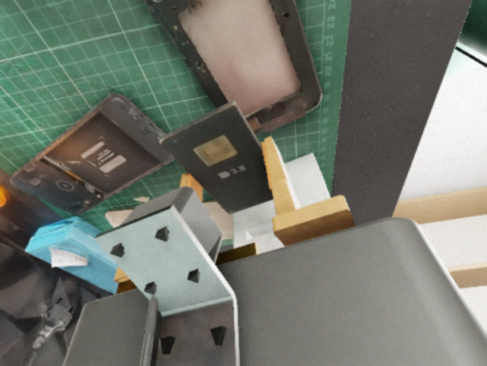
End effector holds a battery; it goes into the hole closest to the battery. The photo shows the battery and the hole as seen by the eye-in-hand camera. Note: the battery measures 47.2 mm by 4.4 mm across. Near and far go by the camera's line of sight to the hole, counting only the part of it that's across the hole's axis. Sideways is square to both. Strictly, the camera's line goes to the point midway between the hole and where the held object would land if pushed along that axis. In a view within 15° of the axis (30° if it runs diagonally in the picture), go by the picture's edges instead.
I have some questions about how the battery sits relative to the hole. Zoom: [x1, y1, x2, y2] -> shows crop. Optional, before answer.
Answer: [130, 60, 340, 270]
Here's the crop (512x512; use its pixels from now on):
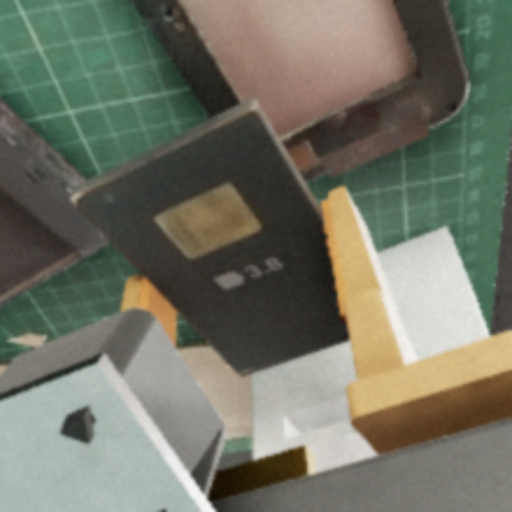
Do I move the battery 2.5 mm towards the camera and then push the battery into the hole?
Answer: Yes. It's already straight, so go ahead.
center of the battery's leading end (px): (310, 349)
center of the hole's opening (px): (356, 404)
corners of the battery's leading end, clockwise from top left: (240, 367), (386, 317), (388, 329), (240, 378)
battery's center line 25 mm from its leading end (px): (270, 297)
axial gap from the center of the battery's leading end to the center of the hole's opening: 30.8 mm
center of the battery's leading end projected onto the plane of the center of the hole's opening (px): (350, 401)
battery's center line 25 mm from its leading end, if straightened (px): (271, 297)
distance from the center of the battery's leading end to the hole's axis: 2.6 mm
